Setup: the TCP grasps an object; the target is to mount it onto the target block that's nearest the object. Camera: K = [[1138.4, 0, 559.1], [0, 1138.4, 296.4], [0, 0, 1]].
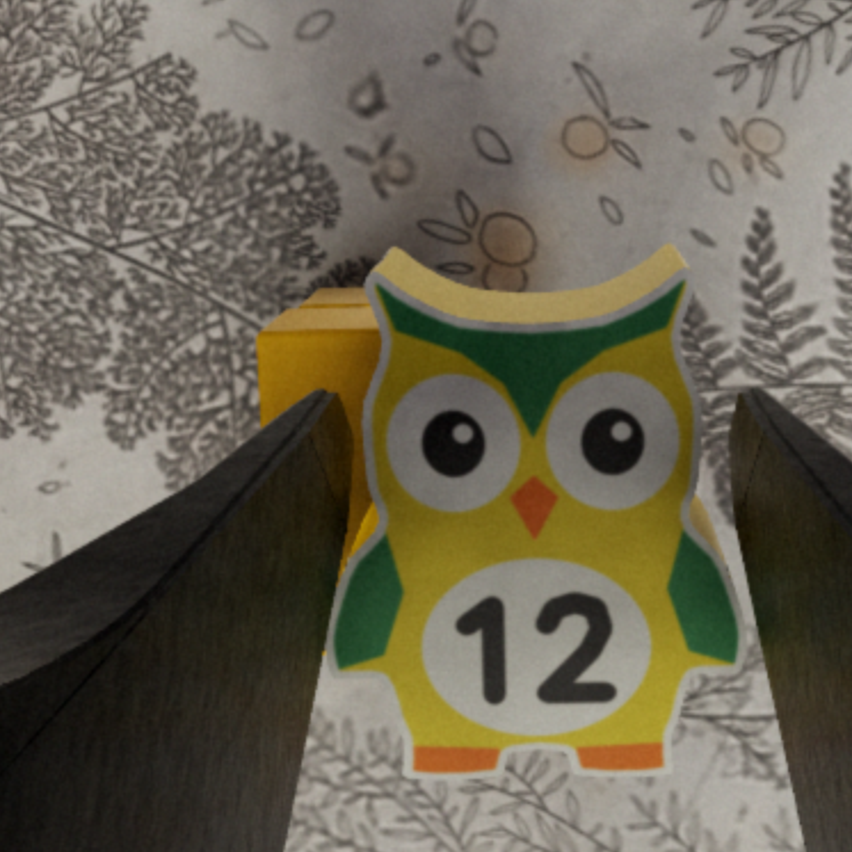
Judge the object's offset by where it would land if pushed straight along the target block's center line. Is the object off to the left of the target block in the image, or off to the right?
It's off to the right.
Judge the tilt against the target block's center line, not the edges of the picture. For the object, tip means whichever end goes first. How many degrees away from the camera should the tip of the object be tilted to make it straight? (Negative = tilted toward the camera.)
5°
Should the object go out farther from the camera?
Yes
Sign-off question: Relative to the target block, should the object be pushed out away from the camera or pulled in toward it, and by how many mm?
Out away from the camera, 6.3 mm
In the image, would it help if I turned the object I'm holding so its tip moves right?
No
